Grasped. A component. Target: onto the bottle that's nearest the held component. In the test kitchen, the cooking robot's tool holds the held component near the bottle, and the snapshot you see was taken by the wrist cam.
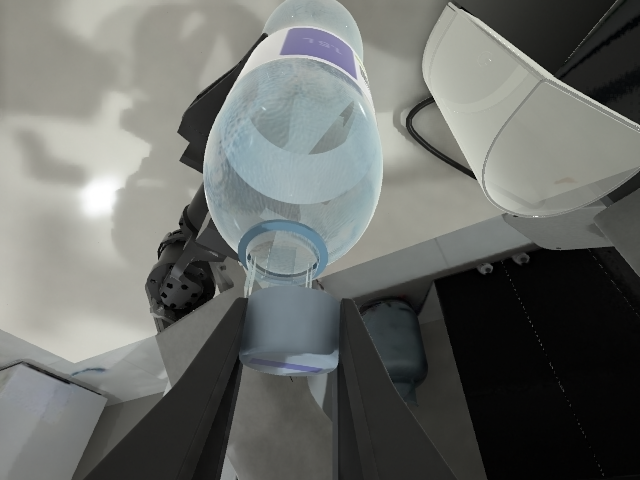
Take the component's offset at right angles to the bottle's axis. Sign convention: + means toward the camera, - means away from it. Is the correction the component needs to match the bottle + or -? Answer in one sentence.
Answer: The correction is -.
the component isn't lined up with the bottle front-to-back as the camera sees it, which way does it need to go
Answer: back, away from the camera
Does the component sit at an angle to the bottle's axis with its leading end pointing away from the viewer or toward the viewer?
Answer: toward
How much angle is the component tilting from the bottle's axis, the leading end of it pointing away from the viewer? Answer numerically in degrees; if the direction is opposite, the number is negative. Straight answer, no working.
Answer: -12
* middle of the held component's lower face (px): (293, 306)
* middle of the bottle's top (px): (277, 298)
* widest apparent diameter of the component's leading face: 94 px
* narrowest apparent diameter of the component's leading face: 38 px
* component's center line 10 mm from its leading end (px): (290, 339)
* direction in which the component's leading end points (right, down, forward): [0.04, -0.83, 0.56]
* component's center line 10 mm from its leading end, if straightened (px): (291, 336)
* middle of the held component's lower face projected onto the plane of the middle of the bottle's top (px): (295, 291)
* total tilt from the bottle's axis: 12°
